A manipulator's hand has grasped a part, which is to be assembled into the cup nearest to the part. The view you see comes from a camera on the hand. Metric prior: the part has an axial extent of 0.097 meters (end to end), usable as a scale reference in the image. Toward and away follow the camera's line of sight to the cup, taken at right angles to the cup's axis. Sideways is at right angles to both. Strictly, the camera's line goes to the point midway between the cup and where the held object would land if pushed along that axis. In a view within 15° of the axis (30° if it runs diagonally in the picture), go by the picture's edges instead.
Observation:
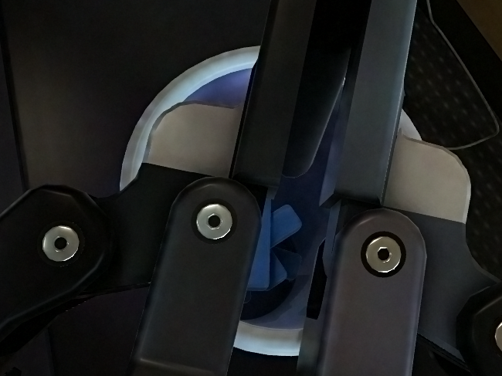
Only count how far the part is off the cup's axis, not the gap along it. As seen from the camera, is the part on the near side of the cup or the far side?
far
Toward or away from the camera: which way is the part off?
Away from the camera
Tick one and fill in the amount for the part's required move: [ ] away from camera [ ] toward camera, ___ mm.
Toward camera, 3 mm
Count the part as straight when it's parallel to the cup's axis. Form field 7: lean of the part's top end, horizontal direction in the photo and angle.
Left, 4.6°
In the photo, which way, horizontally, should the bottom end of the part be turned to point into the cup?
Left
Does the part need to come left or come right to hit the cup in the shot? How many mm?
Right, 2 mm
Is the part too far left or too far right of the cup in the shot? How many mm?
Left, 2 mm
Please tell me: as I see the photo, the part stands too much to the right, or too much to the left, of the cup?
Too much to the left
